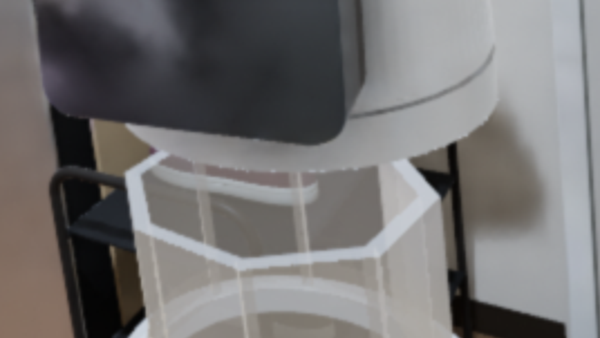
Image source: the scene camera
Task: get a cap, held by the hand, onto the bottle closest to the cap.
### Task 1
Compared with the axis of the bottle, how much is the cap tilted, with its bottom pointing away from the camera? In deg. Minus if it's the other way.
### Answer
0
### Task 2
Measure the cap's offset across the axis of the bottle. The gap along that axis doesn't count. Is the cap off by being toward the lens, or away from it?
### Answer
Away from the lens, 4.4 mm.
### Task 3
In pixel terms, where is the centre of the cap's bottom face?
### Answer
(294, 90)
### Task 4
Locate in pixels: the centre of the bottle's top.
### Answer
(268, 183)
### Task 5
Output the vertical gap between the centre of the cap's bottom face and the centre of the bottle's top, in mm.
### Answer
6.5 mm
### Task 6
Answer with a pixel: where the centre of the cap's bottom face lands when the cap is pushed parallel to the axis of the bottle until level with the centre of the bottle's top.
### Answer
(302, 158)
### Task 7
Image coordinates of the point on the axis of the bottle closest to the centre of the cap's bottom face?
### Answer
(259, 113)
